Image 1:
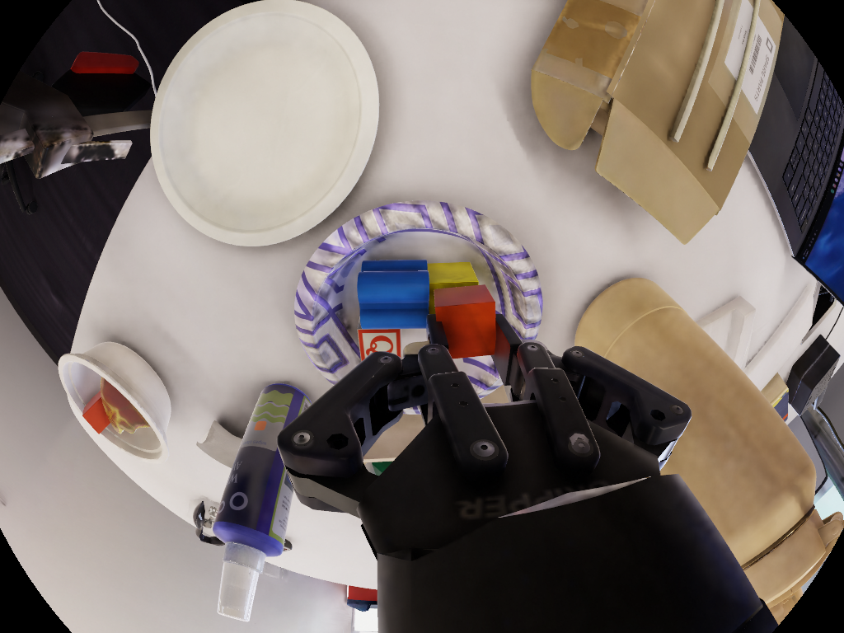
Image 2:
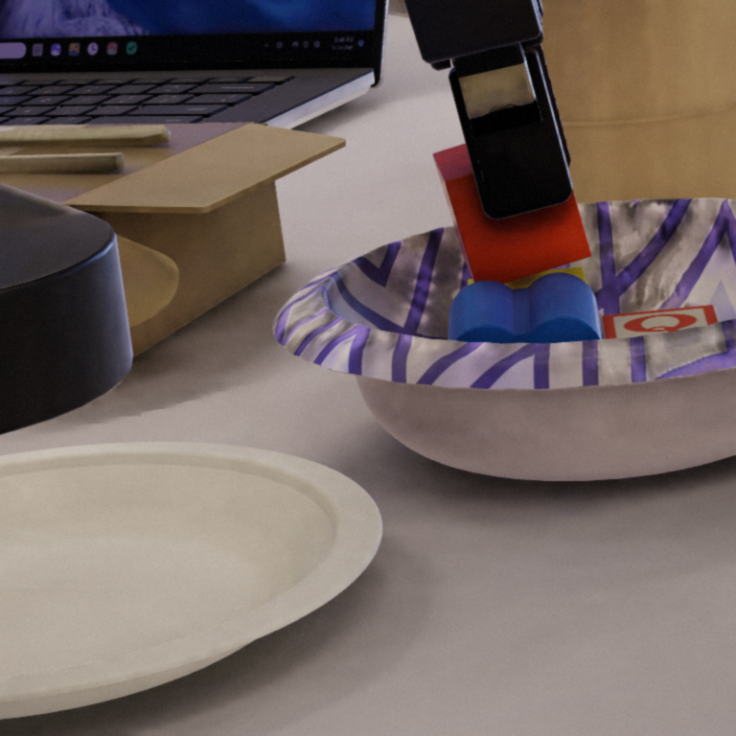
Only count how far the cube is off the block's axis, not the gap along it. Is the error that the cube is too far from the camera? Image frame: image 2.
Yes
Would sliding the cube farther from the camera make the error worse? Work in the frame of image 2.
Yes
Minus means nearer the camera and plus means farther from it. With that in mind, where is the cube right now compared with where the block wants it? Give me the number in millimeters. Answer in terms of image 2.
+4.0 mm
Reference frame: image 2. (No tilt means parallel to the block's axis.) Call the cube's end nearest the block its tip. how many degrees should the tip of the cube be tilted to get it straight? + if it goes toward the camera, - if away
+3°
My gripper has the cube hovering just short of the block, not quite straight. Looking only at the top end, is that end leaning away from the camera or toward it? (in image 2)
Toward the camera.
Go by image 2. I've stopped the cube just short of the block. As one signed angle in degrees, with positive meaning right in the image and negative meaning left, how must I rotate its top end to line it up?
10°
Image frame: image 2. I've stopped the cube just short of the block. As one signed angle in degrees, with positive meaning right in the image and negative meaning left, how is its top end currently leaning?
-10°
